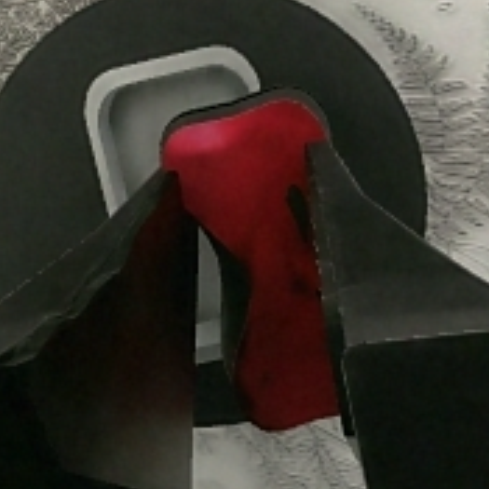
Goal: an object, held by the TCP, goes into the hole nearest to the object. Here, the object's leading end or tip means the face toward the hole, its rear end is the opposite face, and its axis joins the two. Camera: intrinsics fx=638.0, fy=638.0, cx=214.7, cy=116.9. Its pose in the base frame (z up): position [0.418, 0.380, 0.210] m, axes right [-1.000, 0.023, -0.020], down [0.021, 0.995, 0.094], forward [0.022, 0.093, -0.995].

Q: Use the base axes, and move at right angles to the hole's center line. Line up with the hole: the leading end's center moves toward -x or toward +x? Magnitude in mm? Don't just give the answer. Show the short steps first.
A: Move to the right ≈ -19.8 mm, along [-1.00, 0.02, 0.00]
Move toward the bottom of the picture ≈ -3.4 mm, along [0.02, 1.00, 0.00]
x: -19.8 × -1.0 + -3.4 × 0.02 = 19.7 mm
Answer: 19.7 mm +x
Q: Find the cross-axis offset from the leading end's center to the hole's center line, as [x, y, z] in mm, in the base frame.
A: [19.7, -3.8, 0.0]
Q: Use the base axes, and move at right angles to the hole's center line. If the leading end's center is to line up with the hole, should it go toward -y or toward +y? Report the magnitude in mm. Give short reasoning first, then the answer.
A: Move to the right ≈ -19.8 mm, along [-1.00, 0.02, 0.00]
Move toward the bottom of the picture ≈ -3.4 mm, along [0.02, 1.00, 0.00]
y: -19.8 × 0.02 + -3.4 × 1.0 = -3.8 mm
Answer: 3.8 mm -y
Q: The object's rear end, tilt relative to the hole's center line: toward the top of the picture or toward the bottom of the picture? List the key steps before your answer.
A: Leading end at [272, 238]
20 mm back along its center line: [277, 271]
If it were straight, that would be at [278, 263]
The difference has a component of 8.0 px toward the bottom of the picture
At about 4.37 px/mm, that's 8.0 / 4.37 = 1.8 mm
Its rear end leans asin(1.8 / 20) = 5° that way, so its leading end points toward the top of the picture
Answer: Down
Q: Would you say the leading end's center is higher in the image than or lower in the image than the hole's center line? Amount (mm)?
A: 3.4 mm lower
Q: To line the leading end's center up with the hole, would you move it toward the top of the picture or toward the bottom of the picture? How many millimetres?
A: 3.4 mm up
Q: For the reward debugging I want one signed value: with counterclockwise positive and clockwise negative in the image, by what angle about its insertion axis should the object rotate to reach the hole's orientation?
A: -3°
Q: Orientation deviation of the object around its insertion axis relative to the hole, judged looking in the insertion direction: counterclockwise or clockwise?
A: counterclockwise
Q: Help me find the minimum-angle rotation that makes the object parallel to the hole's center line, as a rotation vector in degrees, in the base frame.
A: [5, 0, 0]
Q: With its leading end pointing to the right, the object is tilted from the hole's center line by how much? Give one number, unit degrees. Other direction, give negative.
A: 0
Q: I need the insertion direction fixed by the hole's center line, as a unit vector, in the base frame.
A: [0.00, 0.00, -1.00]
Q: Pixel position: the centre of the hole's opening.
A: [197, 210]
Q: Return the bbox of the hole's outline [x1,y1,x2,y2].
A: [87, 56, 303, 356]
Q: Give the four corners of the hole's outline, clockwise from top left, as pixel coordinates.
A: [87, 92], [243, 56], [303, 324], [153, 356]
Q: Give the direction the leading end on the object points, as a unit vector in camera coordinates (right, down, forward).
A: [0.03, -0.19, 0.98]
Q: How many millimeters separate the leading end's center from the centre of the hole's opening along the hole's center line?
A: Unclear from nearly end-on: probably 9 to 28 mm. A side view would help.
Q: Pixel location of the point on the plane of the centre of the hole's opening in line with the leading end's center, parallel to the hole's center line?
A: [268, 222]
